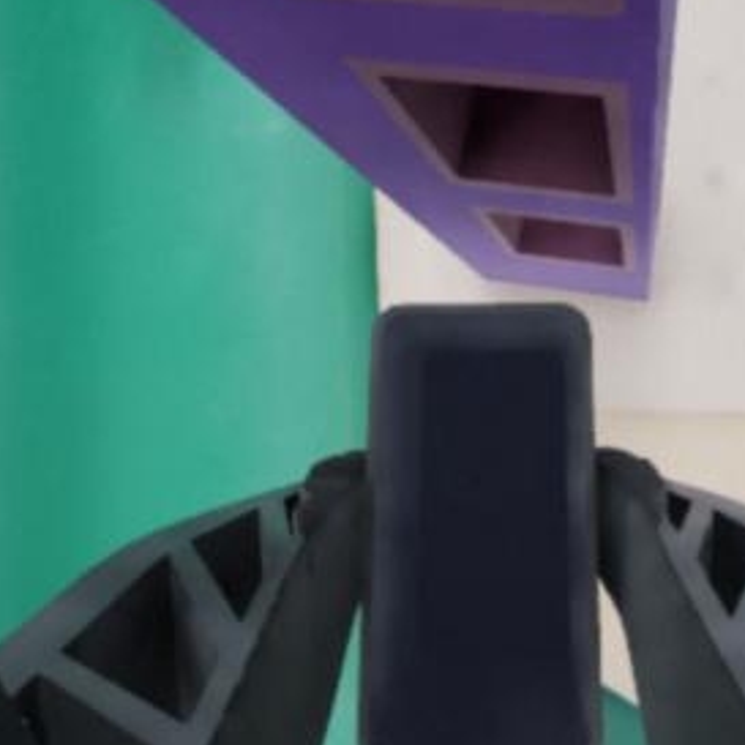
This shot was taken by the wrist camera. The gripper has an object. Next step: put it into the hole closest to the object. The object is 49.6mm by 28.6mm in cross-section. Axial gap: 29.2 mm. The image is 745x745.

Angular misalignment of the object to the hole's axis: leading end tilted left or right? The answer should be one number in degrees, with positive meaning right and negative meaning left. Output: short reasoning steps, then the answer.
Leading end at (488, 327)
50 mm back along its center line: (488, 673)
If it were straight, that would be at (433, 663)
The difference has a component of 54.8 px right
At about 6.86 px/mm, that's 54.8 / 6.86 = 8.0 mm
Its back end leans asin(8.0 / 50) = 9° that way, so its leading end points left
Answer: -9
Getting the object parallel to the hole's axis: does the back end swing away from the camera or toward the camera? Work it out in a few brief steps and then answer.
If it were straight, the object would be seen about 86° from end-on
It's seen about 83° from end-on
Its back end leans 86 - 83 = 3° toward the camera, so its leading end points away from the camera
Answer: away
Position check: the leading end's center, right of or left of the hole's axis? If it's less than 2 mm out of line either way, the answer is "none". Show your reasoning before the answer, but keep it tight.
Leading end at (488, 327), hole at (515, 145)
Gap along the axis ≈ 29.2 mm
Pushed straight in, it lands at (517, 151)
Its miss has a component of 2.3 px right
Scale that way ≈ 6.14 px/mm
Offset = 2.3 / 6.14 = 0.4 mm
Answer: none
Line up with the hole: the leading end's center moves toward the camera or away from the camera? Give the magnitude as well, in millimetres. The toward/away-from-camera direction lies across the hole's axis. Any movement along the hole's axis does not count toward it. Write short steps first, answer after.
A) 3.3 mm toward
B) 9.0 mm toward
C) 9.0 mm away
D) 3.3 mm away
Leading end at (488, 327), hole at (515, 145)
Gap along the axis ≈ 29.2 mm
Pushed straight in, it lands at (517, 151)
Its miss has a component of 5.7 px away from the camera
Scale that way ≈ 1.72 px/mm
Offset = 5.7 / 1.72 = 3.3 mm
Answer: A
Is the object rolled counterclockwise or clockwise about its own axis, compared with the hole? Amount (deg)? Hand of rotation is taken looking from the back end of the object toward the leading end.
8° clockwise
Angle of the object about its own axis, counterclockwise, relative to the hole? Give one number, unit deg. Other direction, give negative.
-8
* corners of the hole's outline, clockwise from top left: (377, 75), (603, 96), (616, 196), (458, 178)
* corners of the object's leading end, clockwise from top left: (378, 303), (583, 302), (565, 344), (422, 344)
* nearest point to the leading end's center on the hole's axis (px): (486, 325)
